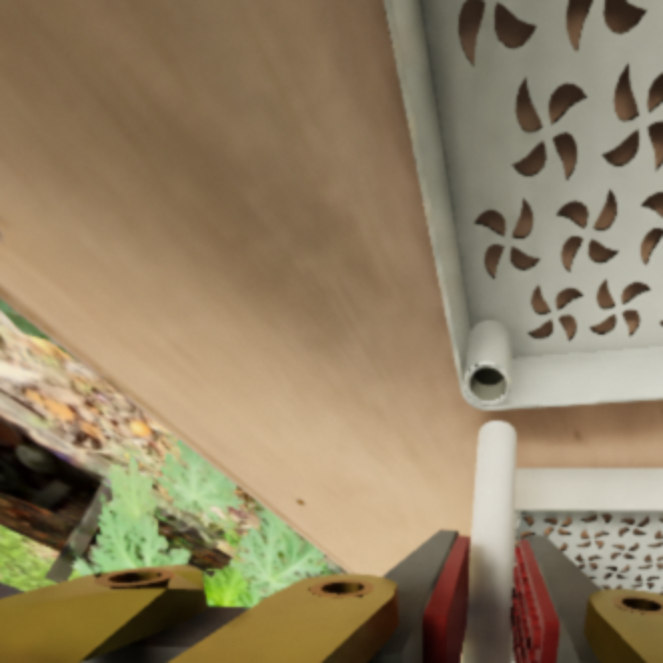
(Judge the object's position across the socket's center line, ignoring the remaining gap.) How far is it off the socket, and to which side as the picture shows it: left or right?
4.2 mm to the right
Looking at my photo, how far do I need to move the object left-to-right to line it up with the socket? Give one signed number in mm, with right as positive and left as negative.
-4.2 mm
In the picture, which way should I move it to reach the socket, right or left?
left
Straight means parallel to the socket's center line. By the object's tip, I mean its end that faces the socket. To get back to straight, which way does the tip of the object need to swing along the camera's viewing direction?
Away from the camera
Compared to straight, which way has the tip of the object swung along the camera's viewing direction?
Toward the camera
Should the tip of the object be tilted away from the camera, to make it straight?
Yes
